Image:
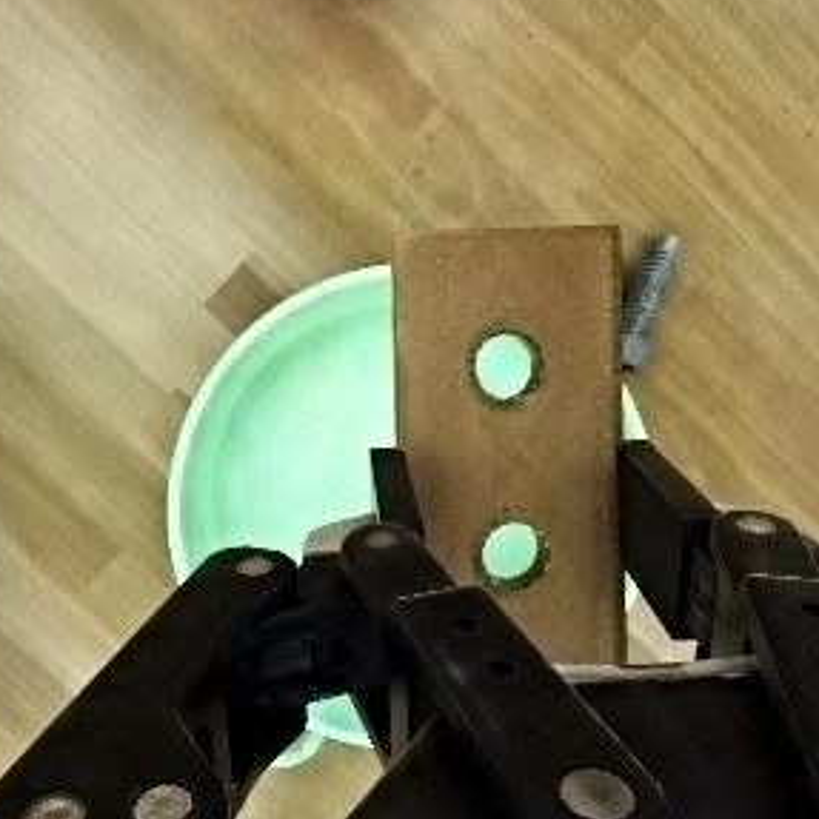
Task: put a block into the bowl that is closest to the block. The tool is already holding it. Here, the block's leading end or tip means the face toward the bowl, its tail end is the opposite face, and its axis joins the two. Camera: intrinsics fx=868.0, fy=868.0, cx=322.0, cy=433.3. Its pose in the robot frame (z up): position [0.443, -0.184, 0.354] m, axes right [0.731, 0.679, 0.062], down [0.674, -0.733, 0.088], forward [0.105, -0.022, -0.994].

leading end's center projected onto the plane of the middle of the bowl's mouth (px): [419, 423]
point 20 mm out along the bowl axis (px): [427, 525]
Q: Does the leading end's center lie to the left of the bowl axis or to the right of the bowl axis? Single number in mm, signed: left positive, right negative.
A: -0.8
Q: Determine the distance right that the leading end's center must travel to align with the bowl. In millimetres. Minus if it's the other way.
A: -0.8
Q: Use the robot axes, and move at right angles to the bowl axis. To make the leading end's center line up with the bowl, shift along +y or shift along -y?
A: -y
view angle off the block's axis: 12°
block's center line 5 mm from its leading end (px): [507, 462]
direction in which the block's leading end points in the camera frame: [0.01, -0.05, 1.00]
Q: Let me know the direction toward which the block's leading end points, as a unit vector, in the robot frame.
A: [0.08, 0.02, -1.00]
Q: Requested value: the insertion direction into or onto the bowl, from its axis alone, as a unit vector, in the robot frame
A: [0.00, 0.00, -1.00]
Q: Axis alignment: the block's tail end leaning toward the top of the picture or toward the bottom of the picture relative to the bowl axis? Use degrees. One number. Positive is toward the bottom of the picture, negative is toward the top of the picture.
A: -2
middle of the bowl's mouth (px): [416, 513]
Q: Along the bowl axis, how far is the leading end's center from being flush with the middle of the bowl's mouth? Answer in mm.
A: Can't tell exactly when looking along the axis: probably 90 to 118 mm. A side view would settle it.
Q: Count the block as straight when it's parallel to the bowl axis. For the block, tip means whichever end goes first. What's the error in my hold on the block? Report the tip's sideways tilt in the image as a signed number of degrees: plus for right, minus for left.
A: 4°
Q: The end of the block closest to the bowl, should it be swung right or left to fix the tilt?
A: It should be swung left.
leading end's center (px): [502, 460]
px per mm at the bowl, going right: 3.2
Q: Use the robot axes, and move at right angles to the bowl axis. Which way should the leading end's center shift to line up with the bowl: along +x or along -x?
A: +x
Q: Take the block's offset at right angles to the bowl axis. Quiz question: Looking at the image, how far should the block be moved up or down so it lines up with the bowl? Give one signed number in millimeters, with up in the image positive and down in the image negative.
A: -28.2 mm
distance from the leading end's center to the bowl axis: 28.2 mm
